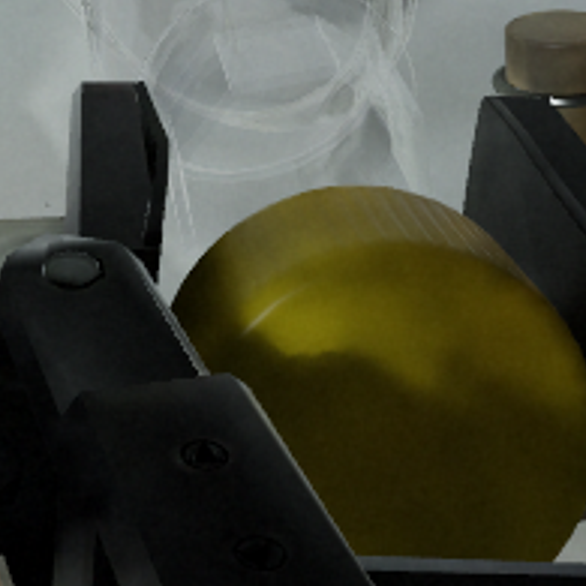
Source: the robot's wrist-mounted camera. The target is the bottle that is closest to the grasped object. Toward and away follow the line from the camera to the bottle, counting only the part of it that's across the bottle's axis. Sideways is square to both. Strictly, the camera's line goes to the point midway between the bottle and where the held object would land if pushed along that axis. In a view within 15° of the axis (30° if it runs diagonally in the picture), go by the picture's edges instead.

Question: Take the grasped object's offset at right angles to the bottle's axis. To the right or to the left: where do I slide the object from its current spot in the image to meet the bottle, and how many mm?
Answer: To the right, 1.7 mm
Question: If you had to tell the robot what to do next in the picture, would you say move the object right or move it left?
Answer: I'd say move it right.
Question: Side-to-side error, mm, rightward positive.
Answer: -1.7 mm
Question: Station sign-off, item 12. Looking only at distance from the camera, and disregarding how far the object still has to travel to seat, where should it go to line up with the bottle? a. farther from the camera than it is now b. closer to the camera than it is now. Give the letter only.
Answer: b
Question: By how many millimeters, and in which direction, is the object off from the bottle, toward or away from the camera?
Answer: 0.8 mm away from the camera
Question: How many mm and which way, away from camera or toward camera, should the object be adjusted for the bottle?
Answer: 0.8 mm toward the camera.
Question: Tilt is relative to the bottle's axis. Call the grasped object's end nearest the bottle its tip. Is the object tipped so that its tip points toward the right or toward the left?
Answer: Its tip points toward the left.
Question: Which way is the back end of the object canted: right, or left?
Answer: It's canted right.
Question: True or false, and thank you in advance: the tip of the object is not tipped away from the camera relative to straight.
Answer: False
